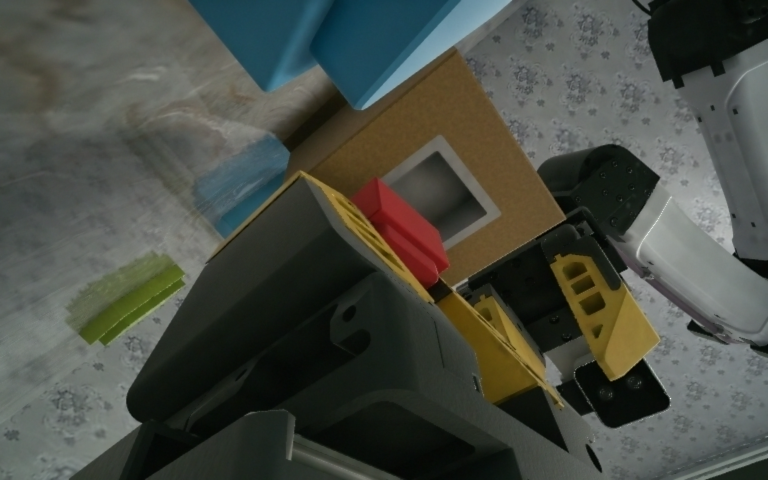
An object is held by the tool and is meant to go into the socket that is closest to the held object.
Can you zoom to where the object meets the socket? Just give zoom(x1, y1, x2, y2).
zoom(130, 0, 560, 430)
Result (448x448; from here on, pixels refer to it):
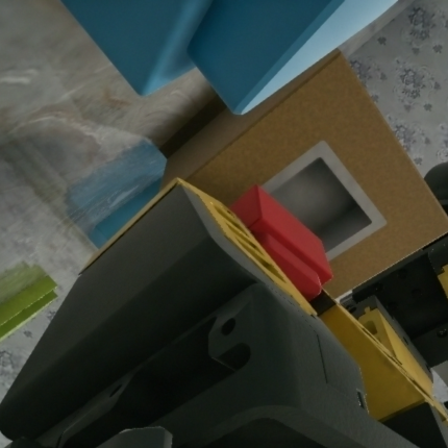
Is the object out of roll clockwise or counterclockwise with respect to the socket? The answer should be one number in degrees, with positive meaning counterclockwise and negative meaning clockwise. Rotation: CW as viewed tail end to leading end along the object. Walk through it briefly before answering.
Across its leading end, its midline runs from [223, 271] to [290, 213]
Matched to the socket, that would run from [220, 268] to [293, 216]
So it's rolled about 5° counterclockwise
Answer: 5
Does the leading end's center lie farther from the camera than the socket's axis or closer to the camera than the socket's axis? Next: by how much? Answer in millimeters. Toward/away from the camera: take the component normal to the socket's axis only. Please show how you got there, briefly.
Leading end at [255, 243], socket at [307, 219]
Gap along the axis ≈ 17.2 mm
Pushed straight in, it lands at [252, 215]
Its miss has a component of 14.0 px closer to the camera
Scale that way ≈ 2.29 px/mm
Offset = 14.0 / 2.29 = 6.1 mm
Answer: closer, 6.1 mm
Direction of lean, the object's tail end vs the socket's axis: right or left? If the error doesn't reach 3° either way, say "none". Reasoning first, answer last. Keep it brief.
Leading end at [255, 243]
10 mm back along its center line: [257, 262]
If it were straight, that would be at [257, 262]
The difference has a component of 0.4 px right
At about 3.19 px/mm, that's 0.4 / 3.19 = 0.1 mm
Its tail end leans asin(0.1 / 10) = 1° that way, so its leading end points left
Answer: none
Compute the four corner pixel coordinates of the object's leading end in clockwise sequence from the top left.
[187, 246], [255, 182], [322, 241], [255, 293]
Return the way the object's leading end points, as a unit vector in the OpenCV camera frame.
[-0.09, -0.59, 0.80]
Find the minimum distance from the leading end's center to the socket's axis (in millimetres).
20.4 mm
